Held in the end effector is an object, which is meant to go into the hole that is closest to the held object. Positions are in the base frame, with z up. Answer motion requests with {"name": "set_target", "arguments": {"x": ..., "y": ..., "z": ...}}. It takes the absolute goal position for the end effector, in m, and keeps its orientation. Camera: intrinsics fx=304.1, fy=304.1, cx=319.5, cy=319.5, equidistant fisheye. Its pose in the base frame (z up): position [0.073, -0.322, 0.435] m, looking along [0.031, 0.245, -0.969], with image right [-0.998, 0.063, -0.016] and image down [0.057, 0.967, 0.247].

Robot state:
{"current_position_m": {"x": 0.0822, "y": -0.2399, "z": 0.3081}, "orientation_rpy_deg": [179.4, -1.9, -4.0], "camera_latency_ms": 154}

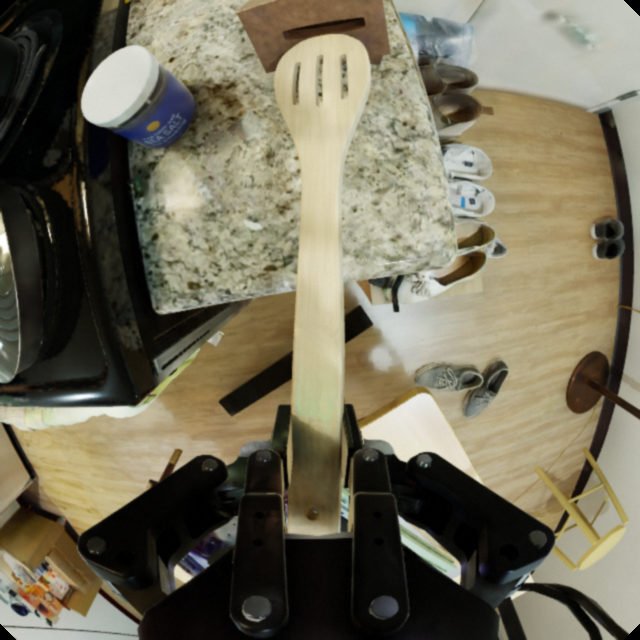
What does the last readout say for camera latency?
154 ms
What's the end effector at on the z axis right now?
0.3081 m
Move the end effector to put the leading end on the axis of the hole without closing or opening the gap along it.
{"name": "set_target", "arguments": {"x": 0.0821, "y": -0.2423, "z": 0.3124}}
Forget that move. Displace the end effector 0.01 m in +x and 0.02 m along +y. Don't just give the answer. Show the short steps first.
Now at {"x": 0.0822, "y": -0.2399, "z": 0.3081}
Move by {"x": 0.0100, "y": 0.0200, "z": 0.0000}
x: 0.0822 + 0.0100 = 0.0922
y: -0.2399 + 0.0200 = -0.2199
z: 0.3081 + 0.0000 = 0.3081
Answer: {"name": "set_target", "arguments": {"x": 0.0922, "y": -0.2199, "z": 0.3081}}
